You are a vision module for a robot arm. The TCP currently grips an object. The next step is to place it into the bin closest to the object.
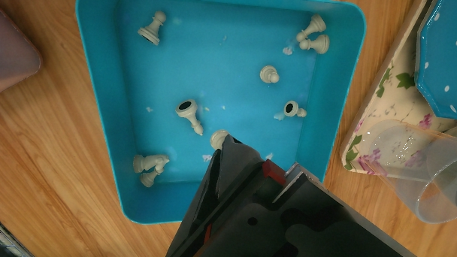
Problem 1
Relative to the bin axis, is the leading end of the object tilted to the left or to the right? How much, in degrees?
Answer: 16° left
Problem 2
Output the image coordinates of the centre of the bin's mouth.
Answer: (232, 131)
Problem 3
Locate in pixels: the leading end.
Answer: (220, 139)
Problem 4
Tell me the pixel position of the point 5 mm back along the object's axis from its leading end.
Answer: (222, 142)
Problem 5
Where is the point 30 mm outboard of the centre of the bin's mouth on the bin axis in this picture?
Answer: (239, 150)
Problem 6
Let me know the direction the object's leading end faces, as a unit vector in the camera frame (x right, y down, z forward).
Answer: [-0.46, -0.46, 0.76]
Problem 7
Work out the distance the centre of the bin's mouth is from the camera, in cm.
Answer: 16.2 cm
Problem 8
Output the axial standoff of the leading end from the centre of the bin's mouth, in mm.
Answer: 4
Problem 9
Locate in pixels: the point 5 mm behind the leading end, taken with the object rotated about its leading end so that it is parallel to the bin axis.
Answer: (220, 142)
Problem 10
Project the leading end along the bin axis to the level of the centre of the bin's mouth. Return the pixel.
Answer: (219, 136)
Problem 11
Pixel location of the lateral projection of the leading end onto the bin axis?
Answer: (233, 133)
